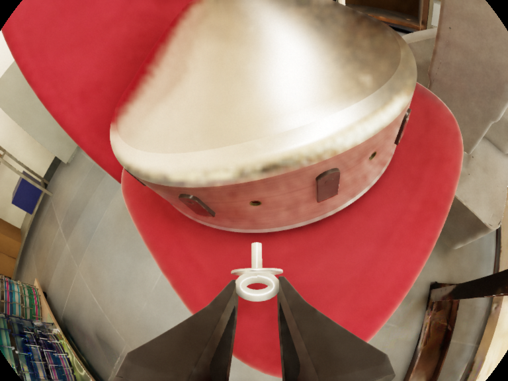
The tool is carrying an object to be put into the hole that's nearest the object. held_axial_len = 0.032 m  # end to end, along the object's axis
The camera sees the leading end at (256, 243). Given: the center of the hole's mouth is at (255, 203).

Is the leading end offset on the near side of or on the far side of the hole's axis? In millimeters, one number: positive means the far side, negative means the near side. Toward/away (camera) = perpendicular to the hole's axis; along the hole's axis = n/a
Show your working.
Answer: Leading end at (256, 243), hole at (255, 203)
Gap along the axis ≈ 27.6 mm
Pushed straight in, it lands at (255, 198)
Its miss has a component of 5.2 px to the near side
Scale that way ≈ 0.7 px/mm
Offset = 5.2 / 0.7 = 7.4 mm
So: -7.4

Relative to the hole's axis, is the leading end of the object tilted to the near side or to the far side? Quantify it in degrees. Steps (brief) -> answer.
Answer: If it were straight, the object would be seen about 76° from end-on
It's seen about 76° from end-on
Its back end leans 76 - 76 = 0°
So: 0°
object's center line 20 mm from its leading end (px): (257, 280)
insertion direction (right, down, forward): [-0.02, -0.88, 0.48]
